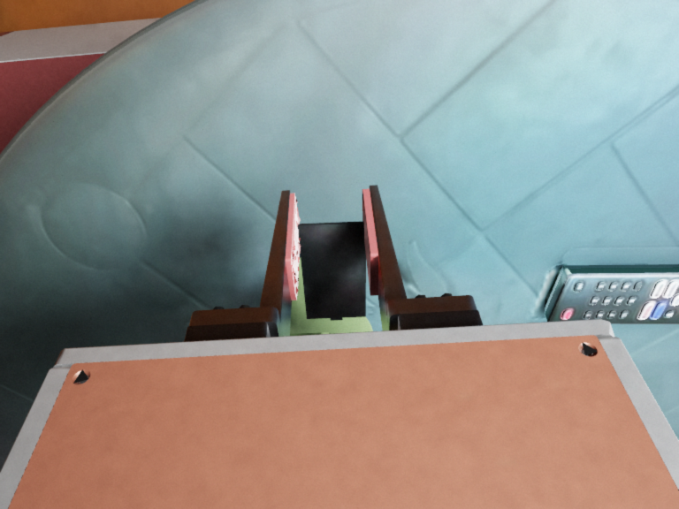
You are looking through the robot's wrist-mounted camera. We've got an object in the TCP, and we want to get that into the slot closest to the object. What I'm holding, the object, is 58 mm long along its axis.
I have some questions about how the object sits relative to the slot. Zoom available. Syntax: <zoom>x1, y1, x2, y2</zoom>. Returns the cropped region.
<zoom>180, 130, 500, 450</zoom>
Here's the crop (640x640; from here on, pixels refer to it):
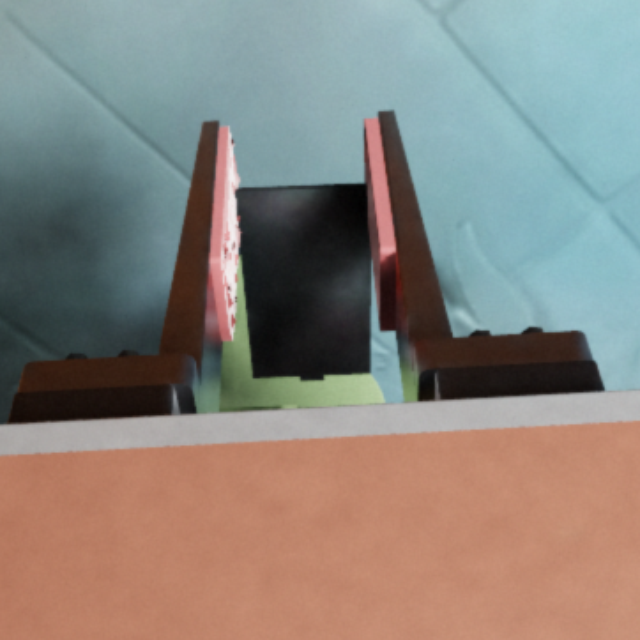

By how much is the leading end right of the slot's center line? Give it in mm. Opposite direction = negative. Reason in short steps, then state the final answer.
Leading end at (312, 378), slot at (255, 413)
Gap along the axis ≈ 29.7 mm
Pushed straight in, it lands at (316, 464)
Its miss has a component of 57.1 px right
Scale that way ≈ 3.71 px/mm
Offset = 57.1 / 3.71 = 15.4 mm
Answer: 15.4

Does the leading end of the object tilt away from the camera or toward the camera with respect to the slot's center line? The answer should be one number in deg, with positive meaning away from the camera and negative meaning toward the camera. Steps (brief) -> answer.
If it were straight, the object would be seen about 49° from end-on
It's seen about 45° from end-on
Its tail end leans 49 - 45 = 4° toward the camera, so its leading end points away from the camera
Answer: 4

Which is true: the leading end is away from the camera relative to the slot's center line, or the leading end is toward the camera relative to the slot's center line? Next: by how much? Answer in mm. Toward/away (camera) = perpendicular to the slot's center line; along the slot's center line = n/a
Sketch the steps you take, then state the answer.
Leading end at (312, 378), slot at (255, 413)
Gap along the axis ≈ 29.7 mm
Pushed straight in, it lands at (316, 464)
Its miss has a component of 55.1 px toward the camera
Scale that way ≈ 2.64 px/mm
Offset = 55.1 / 2.64 = 20.9 mm
Answer: toward, 20.9 mm

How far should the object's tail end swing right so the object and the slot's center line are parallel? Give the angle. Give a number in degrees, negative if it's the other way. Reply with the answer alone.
0

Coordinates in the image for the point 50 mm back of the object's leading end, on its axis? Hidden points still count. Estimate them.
(304, 212)

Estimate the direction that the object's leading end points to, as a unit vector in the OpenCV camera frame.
[0.03, 0.79, 0.61]
